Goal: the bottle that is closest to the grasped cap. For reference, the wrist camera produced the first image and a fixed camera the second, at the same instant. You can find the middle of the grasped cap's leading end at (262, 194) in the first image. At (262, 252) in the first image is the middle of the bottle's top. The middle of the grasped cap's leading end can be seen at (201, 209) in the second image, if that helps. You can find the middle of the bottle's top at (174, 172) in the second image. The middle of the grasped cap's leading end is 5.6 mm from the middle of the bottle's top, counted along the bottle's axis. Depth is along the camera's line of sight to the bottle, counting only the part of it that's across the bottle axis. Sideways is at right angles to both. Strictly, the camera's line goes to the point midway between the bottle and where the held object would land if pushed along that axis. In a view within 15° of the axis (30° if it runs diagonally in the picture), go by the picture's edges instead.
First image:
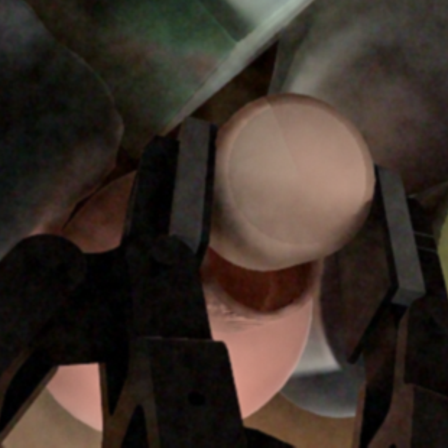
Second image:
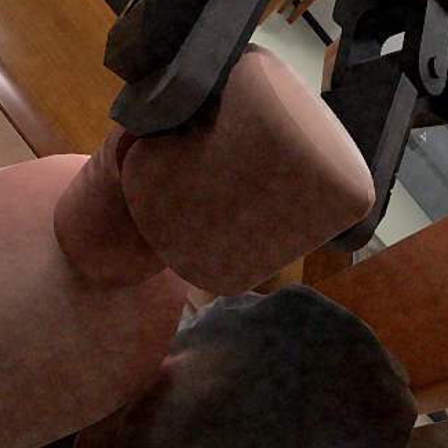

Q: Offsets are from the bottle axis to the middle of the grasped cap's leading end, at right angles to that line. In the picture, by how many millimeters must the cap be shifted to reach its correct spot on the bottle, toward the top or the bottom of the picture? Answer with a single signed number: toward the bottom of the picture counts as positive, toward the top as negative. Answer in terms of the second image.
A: -8.9 mm

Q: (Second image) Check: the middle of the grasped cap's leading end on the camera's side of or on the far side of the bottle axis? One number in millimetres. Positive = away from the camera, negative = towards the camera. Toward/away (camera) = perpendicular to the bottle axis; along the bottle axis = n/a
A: -8.1

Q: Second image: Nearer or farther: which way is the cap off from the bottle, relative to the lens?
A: Nearer

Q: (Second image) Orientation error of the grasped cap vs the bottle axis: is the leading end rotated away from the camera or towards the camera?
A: Towards

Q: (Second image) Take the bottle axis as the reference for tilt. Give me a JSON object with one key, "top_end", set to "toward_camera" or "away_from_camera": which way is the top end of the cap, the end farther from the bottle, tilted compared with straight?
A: {"top_end": "away_from_camera"}
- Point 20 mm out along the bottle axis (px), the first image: (299, 233)
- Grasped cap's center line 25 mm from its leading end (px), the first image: (294, 175)
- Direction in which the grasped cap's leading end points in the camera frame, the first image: [-0.18, 0.24, 0.95]
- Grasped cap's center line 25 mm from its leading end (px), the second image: (305, 127)
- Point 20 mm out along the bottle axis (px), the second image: (235, 113)
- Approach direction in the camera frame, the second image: [-0.66, 0.54, 0.53]
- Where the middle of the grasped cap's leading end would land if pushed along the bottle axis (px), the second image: (184, 223)
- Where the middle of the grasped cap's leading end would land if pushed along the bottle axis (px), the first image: (253, 200)

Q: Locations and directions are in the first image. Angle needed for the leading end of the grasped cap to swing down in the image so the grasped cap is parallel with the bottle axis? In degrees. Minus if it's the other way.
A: +1

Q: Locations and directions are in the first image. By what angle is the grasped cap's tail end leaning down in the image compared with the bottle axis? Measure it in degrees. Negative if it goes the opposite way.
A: +1
